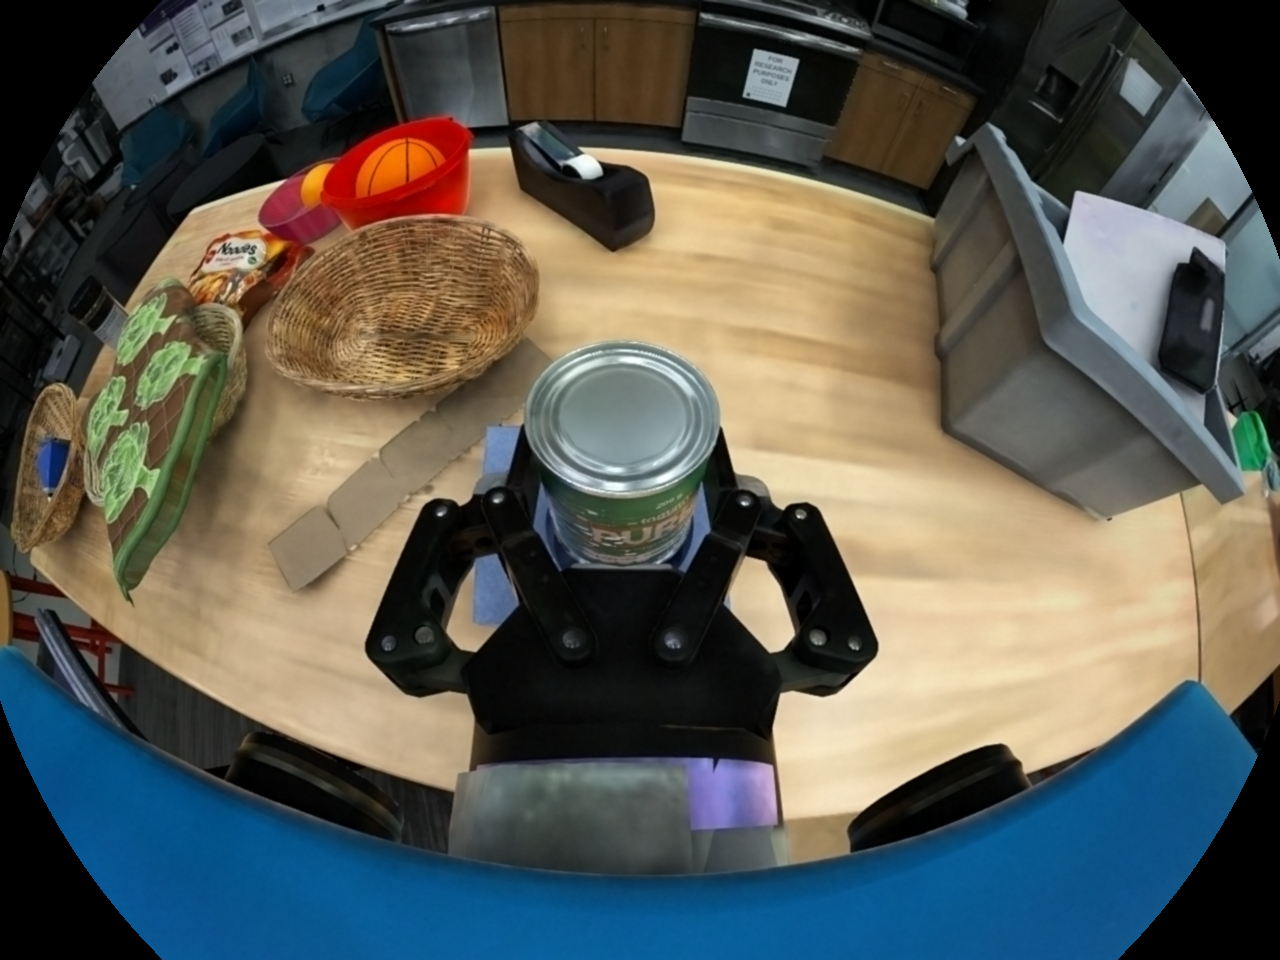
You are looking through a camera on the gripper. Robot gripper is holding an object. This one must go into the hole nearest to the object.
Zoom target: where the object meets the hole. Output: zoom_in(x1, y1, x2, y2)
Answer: zoom_in(470, 350, 780, 660)
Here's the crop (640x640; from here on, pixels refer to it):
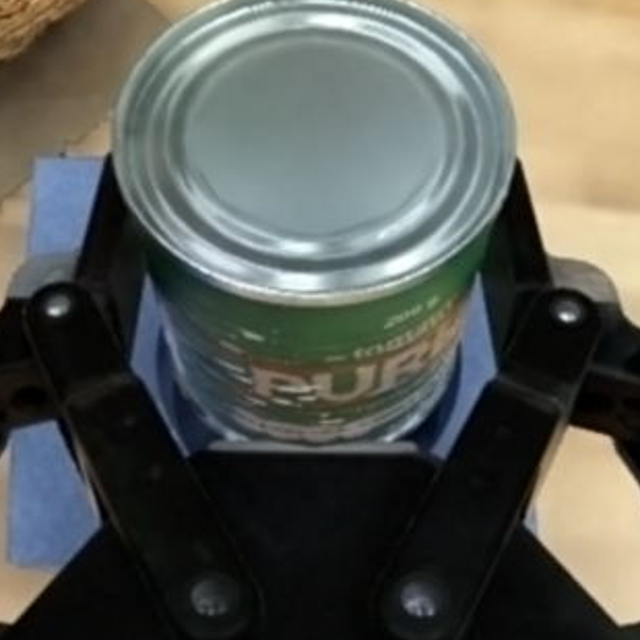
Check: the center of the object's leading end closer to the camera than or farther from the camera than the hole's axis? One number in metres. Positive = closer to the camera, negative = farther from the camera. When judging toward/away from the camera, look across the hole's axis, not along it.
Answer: -0.0049
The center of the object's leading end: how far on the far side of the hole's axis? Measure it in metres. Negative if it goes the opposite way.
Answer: 0.0049
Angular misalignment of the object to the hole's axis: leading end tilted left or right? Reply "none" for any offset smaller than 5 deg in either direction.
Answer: none
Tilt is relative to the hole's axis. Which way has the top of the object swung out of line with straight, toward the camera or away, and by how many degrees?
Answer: Away from the camera, 10°
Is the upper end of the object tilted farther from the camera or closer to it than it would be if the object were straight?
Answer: farther
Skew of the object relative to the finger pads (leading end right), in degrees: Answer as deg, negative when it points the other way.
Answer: 1
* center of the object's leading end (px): [312, 327]
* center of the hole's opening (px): [309, 355]
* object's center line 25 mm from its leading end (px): [313, 273]
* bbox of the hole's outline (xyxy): [155, 214, 461, 508]
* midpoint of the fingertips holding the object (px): [313, 166]
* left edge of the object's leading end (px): [168, 321]
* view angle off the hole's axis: 15 deg
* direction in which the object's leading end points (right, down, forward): [-0.04, 0.51, 0.86]
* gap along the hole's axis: 0.0065 m
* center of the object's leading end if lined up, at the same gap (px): [309, 347]
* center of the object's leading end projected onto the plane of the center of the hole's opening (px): [312, 335]
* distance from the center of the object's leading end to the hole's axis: 0.0049 m
